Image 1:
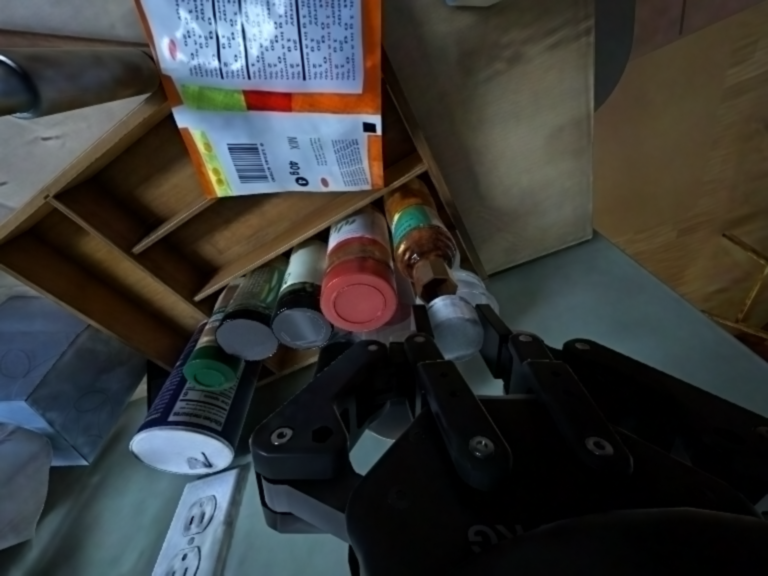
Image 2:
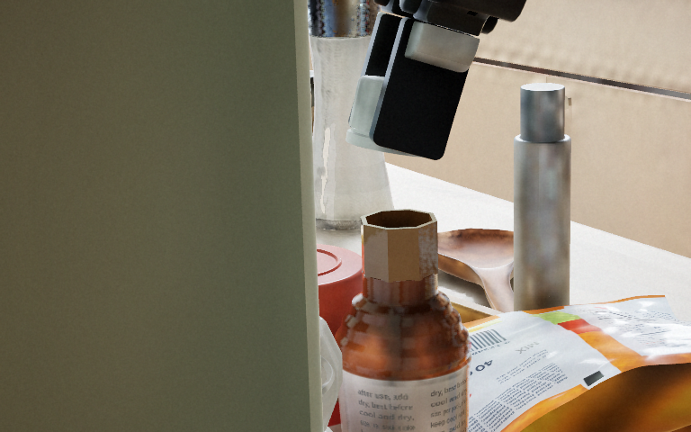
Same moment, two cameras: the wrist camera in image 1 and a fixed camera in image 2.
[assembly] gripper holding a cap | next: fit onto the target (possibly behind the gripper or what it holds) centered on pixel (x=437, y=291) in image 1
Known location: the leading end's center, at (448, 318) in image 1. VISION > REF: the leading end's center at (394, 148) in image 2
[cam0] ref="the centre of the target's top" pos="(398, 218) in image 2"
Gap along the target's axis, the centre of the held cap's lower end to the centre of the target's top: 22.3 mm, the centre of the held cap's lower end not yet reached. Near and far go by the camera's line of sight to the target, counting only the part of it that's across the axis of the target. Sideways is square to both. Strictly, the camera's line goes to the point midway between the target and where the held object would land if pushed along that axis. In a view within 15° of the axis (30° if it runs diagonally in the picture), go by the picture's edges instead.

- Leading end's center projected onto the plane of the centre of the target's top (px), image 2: (395, 220)
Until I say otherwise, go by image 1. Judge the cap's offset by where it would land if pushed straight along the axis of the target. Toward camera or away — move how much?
2 mm toward the camera.
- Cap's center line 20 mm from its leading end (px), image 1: (456, 340)
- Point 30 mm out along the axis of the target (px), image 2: (396, 122)
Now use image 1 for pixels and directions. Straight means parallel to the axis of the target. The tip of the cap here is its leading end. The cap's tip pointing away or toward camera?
away
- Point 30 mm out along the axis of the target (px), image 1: (449, 327)
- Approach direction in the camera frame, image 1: [-0.07, -0.60, 0.79]
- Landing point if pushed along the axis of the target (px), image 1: (440, 293)
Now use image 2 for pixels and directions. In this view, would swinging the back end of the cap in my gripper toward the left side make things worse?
No
